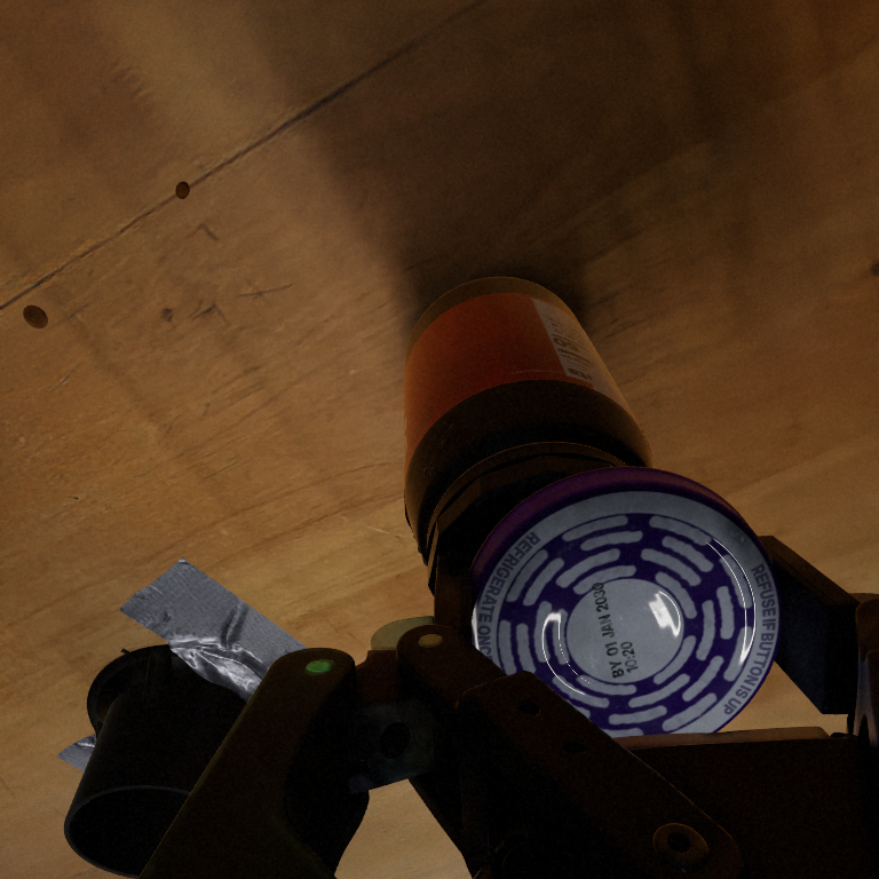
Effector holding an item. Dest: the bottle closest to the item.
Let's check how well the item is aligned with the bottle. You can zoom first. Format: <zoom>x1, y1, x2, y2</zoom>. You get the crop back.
<zoom>359, 359, 879, 879</zoom>
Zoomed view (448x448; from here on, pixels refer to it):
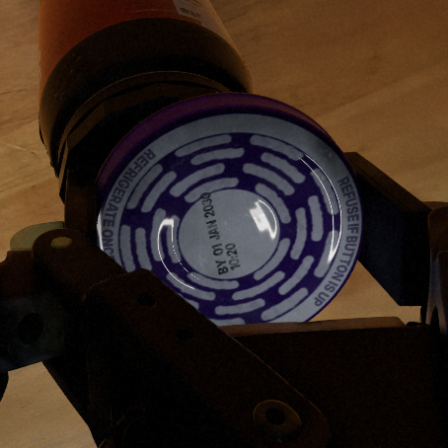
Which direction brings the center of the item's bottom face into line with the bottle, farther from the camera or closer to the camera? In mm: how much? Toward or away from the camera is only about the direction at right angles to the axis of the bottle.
Farther, 1.8 mm
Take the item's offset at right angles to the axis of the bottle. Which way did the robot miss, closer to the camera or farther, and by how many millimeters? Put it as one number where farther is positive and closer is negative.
-1.8 mm
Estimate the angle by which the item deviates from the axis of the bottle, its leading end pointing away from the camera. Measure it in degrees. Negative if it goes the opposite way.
14
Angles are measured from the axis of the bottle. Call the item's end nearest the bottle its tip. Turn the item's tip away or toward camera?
toward
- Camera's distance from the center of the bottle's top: 17.5 cm
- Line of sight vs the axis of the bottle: 43°
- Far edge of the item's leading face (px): [254, 323]
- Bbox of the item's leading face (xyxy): [88, 91, 352, 329]
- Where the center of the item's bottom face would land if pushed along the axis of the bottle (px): [202, 169]
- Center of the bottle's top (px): [165, 185]
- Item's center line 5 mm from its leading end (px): [225, 227]
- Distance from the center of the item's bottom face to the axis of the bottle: 11.4 mm
